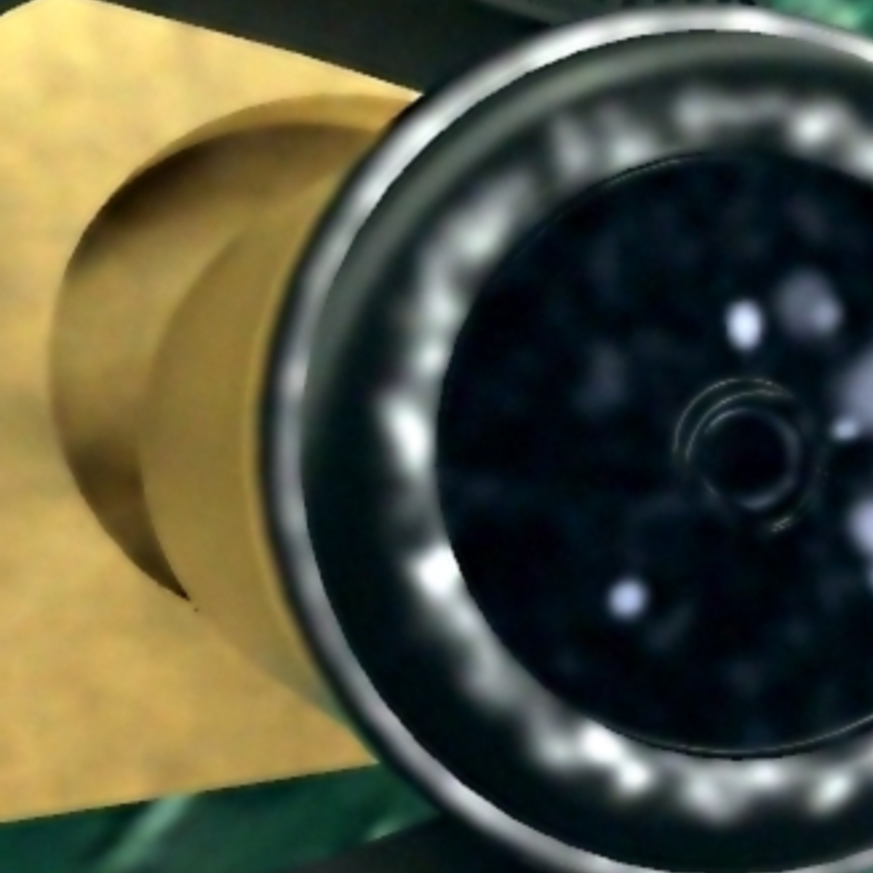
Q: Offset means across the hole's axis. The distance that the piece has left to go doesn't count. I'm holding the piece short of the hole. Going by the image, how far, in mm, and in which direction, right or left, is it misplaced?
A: 6 mm, right
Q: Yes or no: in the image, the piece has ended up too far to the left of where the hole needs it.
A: No
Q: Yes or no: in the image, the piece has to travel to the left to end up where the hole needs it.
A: Yes
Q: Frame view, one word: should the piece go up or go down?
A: up
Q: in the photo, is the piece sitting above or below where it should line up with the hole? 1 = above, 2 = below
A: 2
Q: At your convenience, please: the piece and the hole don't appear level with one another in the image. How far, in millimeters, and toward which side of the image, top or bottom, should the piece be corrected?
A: Toward the top, 8 mm
